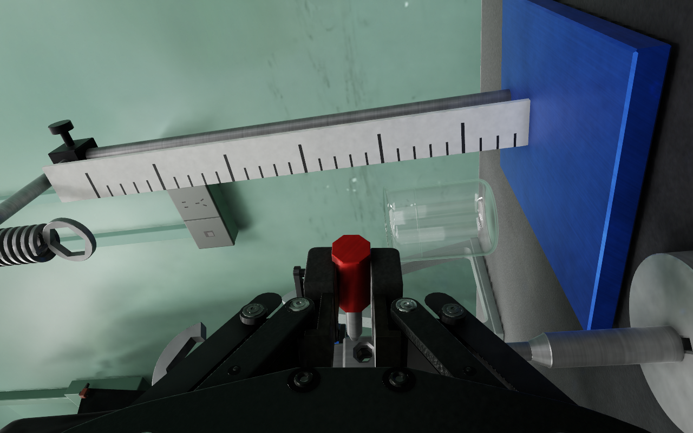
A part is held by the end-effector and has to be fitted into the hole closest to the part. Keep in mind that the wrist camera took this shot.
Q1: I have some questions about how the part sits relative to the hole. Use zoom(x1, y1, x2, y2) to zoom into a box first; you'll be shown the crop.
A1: zoom(300, 270, 410, 380)
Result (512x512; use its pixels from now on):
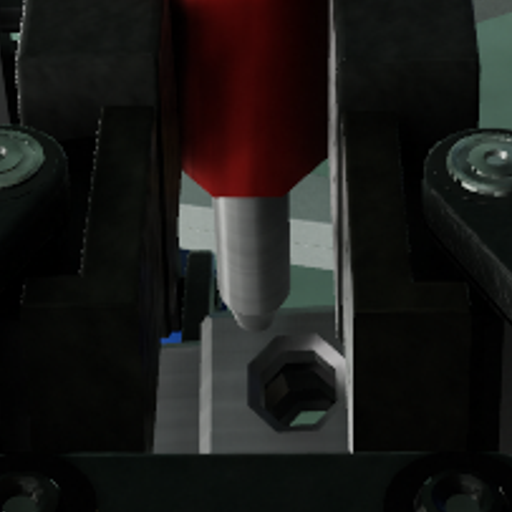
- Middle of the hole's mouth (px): (296,382)
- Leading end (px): (255,316)
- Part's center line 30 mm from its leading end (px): (244,50)
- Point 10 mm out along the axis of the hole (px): (278,324)
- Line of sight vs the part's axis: 31 degrees
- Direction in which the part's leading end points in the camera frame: [0.03, 0.72, 0.69]
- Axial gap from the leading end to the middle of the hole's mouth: 3 mm
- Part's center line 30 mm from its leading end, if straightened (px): (184,107)
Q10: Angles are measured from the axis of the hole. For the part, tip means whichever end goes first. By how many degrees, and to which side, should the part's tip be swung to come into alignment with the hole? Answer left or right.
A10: 9 degrees, right
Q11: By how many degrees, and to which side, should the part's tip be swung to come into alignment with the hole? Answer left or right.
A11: 9 degrees, right
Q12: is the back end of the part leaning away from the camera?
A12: yes
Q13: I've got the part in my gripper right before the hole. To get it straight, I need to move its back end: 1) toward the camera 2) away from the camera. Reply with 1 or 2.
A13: 1
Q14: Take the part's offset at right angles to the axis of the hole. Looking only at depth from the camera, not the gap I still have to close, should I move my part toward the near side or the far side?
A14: Toward the near side.
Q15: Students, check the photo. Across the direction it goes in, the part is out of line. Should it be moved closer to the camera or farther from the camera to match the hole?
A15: Closer
